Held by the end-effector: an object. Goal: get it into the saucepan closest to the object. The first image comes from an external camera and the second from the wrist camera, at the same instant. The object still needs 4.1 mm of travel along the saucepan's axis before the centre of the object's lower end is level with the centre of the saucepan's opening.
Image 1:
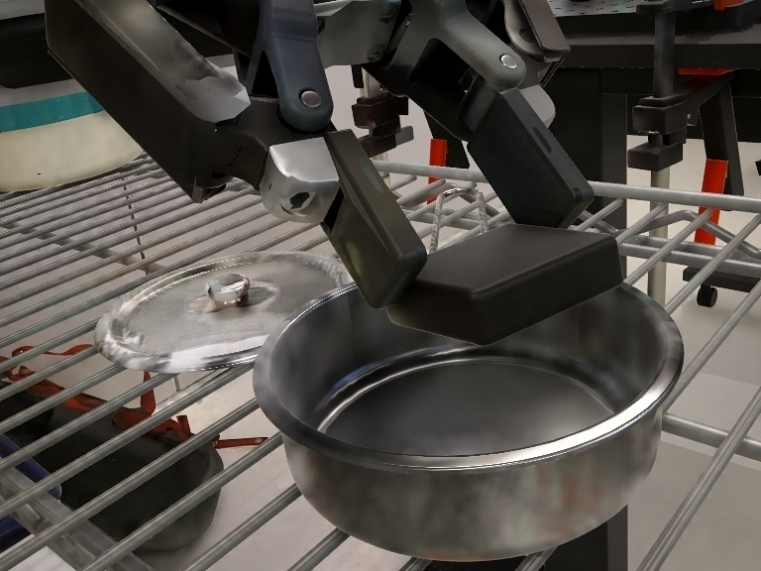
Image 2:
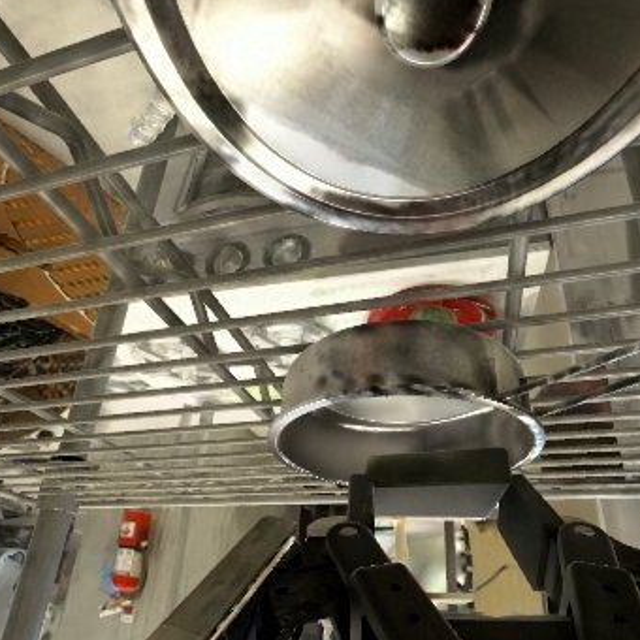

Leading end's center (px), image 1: (506, 306)
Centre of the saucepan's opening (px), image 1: (459, 336)
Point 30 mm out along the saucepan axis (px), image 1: (448, 217)
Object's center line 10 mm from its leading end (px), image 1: (502, 267)
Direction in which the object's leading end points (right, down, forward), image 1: [0.15, 0.94, 0.30]
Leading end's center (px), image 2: (434, 467)
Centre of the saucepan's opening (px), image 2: (401, 453)
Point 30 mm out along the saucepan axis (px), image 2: (401, 534)
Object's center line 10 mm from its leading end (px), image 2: (437, 492)
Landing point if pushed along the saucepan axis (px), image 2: (434, 457)
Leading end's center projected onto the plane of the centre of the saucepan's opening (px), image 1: (507, 322)
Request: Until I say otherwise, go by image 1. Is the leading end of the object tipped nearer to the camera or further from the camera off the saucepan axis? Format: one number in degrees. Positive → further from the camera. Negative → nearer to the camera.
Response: -6
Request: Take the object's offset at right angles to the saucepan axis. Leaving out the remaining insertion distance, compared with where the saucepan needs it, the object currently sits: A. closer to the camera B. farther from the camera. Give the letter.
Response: B
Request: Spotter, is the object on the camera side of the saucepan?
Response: No
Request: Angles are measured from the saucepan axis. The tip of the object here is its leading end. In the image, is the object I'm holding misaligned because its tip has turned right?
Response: Yes
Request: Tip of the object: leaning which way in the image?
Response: Right
